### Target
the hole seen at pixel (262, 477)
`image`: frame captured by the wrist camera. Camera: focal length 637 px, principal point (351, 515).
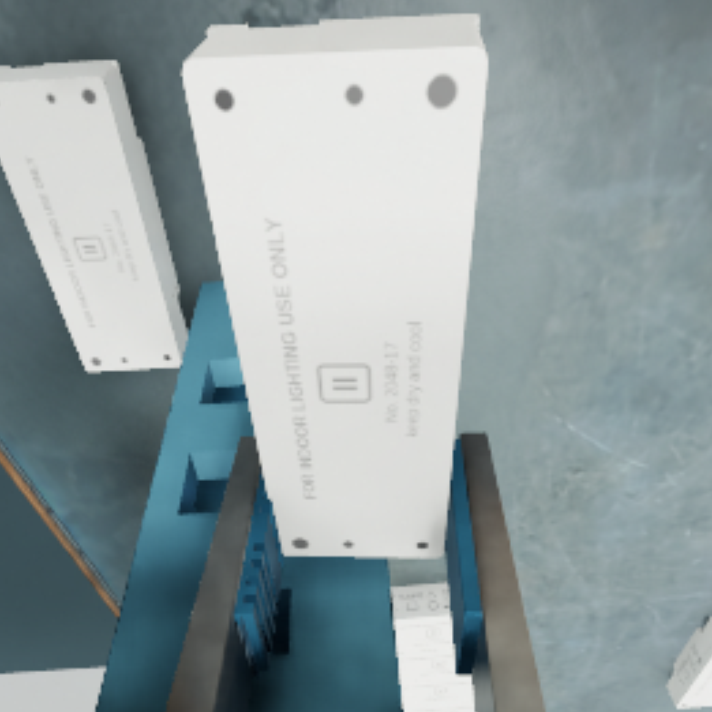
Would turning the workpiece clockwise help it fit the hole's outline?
No.
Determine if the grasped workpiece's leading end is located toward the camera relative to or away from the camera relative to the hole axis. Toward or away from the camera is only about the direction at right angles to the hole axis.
Toward
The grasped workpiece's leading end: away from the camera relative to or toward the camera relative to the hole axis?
Toward
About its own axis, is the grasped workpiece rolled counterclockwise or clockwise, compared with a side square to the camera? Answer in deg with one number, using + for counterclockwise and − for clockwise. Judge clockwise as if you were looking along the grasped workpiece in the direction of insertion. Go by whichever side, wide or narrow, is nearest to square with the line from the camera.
-5
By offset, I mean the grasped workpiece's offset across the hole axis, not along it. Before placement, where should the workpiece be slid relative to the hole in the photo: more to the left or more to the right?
It should be slid more to the left.
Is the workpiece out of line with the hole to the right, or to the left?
right
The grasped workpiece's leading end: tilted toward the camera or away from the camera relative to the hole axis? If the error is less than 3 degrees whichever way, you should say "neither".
neither
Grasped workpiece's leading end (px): (362, 526)
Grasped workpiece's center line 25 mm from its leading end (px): (358, 446)
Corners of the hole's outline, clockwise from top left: (190, 452), (340, 442), (343, 504), (177, 514)
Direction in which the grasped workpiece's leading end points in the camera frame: [0.05, 0.68, 0.73]
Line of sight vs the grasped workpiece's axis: 42 degrees
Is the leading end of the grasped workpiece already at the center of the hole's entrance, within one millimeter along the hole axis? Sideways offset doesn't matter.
No
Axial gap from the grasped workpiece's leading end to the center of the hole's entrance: 3.9 mm
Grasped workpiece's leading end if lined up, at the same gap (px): (260, 466)
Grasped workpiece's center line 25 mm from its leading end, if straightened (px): (358, 446)
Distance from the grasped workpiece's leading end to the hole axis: 34.6 mm
